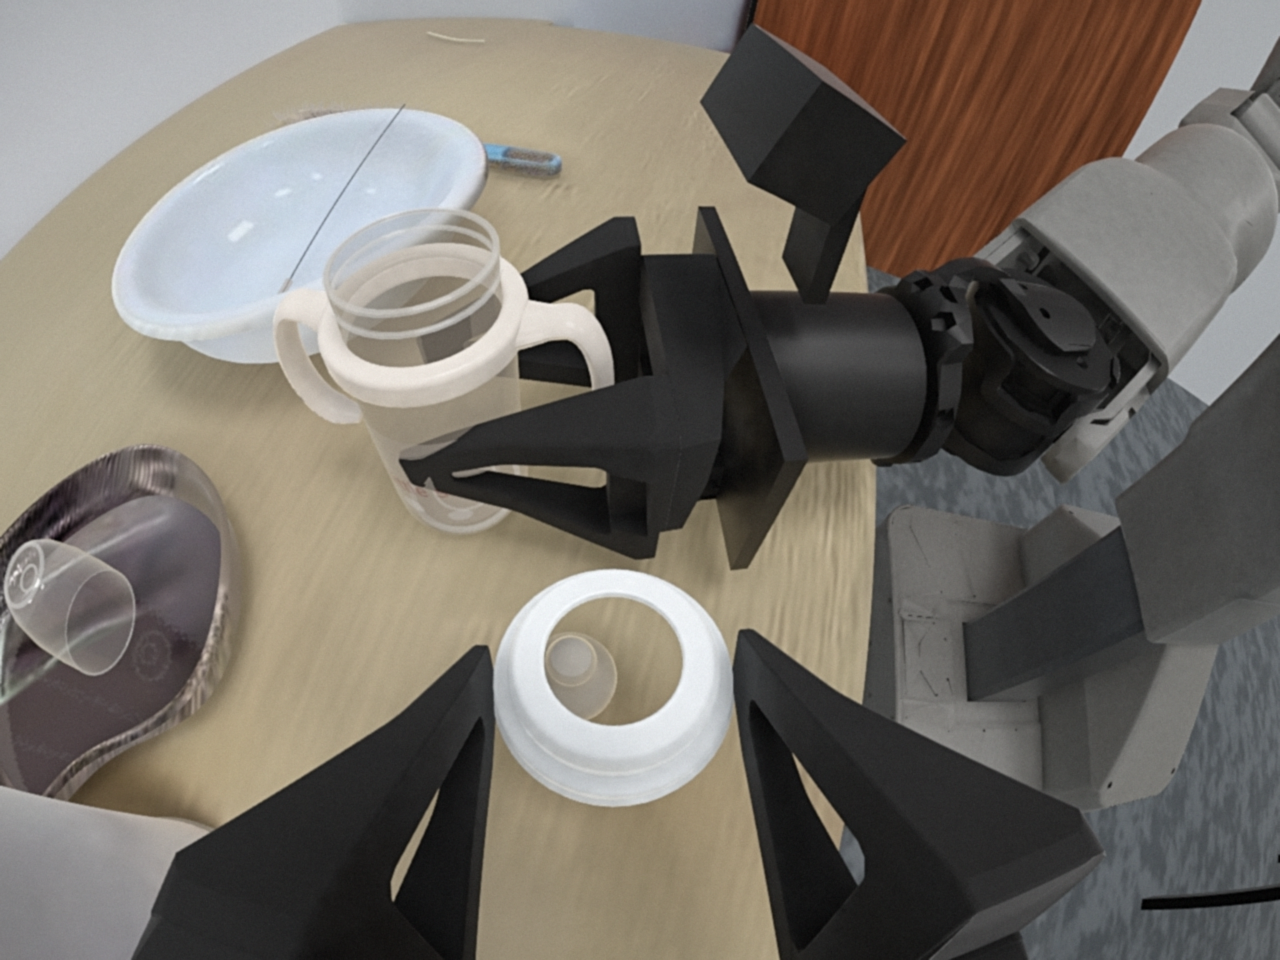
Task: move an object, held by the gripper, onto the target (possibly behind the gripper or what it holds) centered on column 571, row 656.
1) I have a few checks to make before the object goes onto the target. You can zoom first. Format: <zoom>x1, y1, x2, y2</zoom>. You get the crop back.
<zoom>450, 480, 800, 830</zoom>
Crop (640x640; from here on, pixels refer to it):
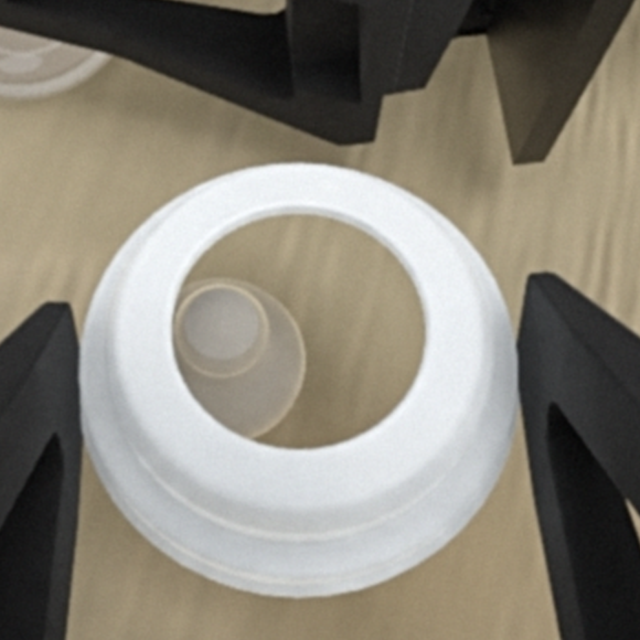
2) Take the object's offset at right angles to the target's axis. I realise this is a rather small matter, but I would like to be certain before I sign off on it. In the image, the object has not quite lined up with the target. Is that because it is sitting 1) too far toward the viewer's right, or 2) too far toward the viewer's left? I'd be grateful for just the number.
1
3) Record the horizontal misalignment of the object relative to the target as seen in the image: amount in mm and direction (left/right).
9.4 mm right
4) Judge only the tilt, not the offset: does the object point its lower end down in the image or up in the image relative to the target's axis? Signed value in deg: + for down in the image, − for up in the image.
3.8
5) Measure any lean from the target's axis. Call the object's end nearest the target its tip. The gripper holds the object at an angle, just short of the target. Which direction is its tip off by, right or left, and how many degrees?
Right, 3.8 degrees
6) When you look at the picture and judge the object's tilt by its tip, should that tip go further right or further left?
The tip should go further left.
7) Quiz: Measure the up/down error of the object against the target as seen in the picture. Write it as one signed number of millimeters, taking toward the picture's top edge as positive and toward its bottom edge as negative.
-8.7 mm
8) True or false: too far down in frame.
True
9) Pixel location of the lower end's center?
(298, 381)
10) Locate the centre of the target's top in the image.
(221, 322)
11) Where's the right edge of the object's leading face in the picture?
(514, 379)
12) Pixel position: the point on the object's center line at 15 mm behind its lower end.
(299, 347)
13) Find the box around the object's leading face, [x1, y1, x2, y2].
[82, 185, 514, 597]
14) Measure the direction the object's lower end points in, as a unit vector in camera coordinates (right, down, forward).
[-0.05, 0.58, 0.81]
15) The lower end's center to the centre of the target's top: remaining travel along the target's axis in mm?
Hard to tell when looking along the axis: about 2 to 16 mm. A side view would settle it.
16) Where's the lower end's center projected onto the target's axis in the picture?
(221, 307)
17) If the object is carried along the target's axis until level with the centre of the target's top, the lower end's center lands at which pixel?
(293, 391)
